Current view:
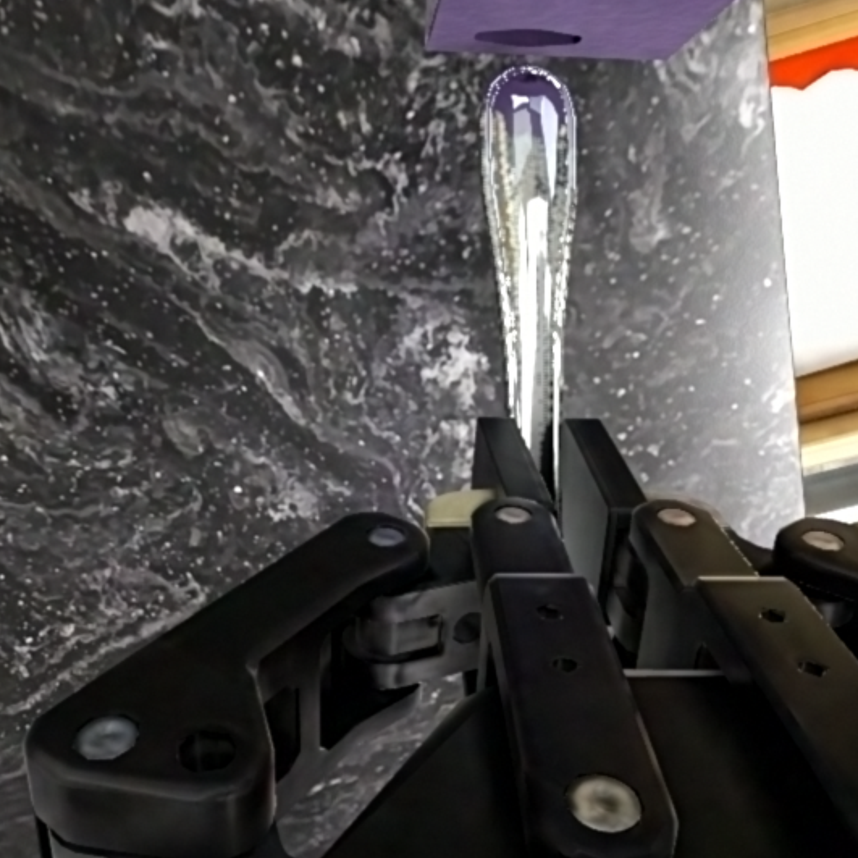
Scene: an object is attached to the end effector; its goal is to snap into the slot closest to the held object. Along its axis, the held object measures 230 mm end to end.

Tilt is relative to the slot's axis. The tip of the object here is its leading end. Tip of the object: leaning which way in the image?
Left
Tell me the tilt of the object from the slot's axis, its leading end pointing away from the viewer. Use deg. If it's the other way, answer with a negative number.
+18
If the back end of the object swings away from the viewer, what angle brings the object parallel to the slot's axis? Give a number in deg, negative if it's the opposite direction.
+18
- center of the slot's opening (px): (527, 38)
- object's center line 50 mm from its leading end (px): (533, 292)
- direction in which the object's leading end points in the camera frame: [0.01, -0.98, 0.21]
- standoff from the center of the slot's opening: 5.7 mm
